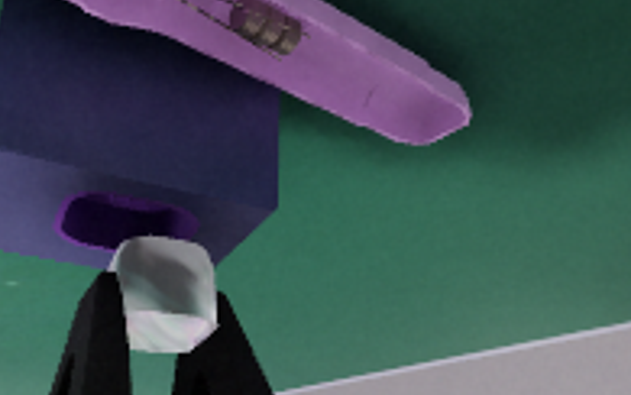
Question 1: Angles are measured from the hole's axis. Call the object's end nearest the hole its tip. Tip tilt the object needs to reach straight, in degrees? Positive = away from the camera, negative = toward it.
-6°
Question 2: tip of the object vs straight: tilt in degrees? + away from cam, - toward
+6°
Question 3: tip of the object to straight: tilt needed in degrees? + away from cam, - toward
-6°
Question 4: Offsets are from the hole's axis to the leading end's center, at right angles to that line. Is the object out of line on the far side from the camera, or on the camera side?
On the far side from the camera, 6.0 mm.
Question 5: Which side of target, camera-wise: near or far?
Far.
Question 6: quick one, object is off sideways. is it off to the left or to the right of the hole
to the right
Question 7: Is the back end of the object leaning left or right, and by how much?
Right, 4°
